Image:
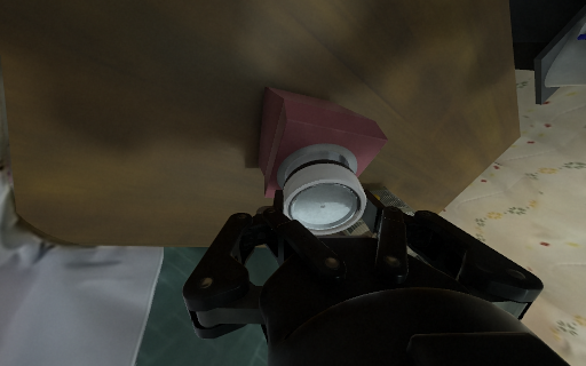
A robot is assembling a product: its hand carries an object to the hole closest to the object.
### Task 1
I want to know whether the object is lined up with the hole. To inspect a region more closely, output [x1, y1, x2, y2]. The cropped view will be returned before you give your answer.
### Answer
[220, 90, 380, 250]
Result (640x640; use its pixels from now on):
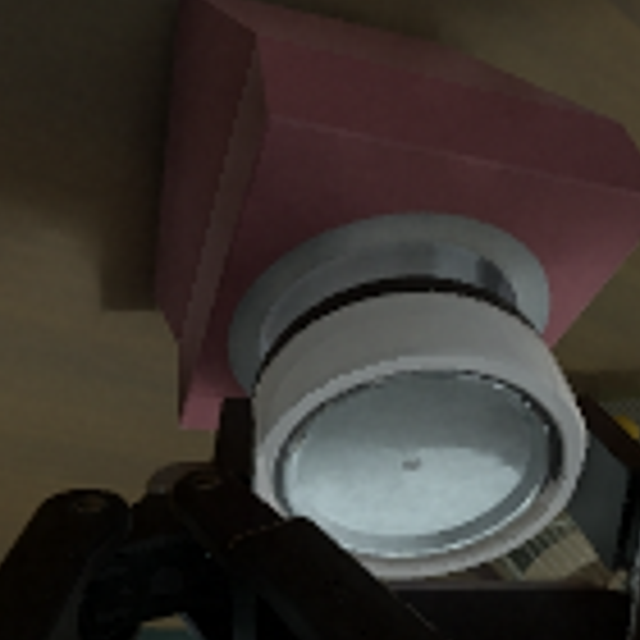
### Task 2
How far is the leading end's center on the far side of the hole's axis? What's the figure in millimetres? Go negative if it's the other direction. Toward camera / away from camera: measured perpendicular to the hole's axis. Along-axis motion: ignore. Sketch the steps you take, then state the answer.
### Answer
Leading end at (399, 397), hole at (388, 341)
Gap along the axis ≈ 29.1 mm
Pushed straight in, it lands at (378, 310)
Its miss has a component of 31.9 px to the near side
Scale that way ≈ 2.42 px/mm
Offset = 31.9 / 2.42 = 13.2 mm
Final answer: -13.2
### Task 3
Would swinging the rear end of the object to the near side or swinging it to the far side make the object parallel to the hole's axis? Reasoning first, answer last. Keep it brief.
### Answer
If it were straight, the object would be seen about 54° from end-on
It's seen about 43° from end-on
Its rear end leans 54 - 43 = 11° to the near side, so its leading end points to the far side
Final answer: far side
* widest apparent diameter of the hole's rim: 264 px
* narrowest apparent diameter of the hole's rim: 169 px
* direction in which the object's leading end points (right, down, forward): [-0.03, -0.64, 0.77]
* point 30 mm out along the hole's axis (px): (409, 429)
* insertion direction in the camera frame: [-0.09, -0.77, 0.63]
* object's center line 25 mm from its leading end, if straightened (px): (420, 488)
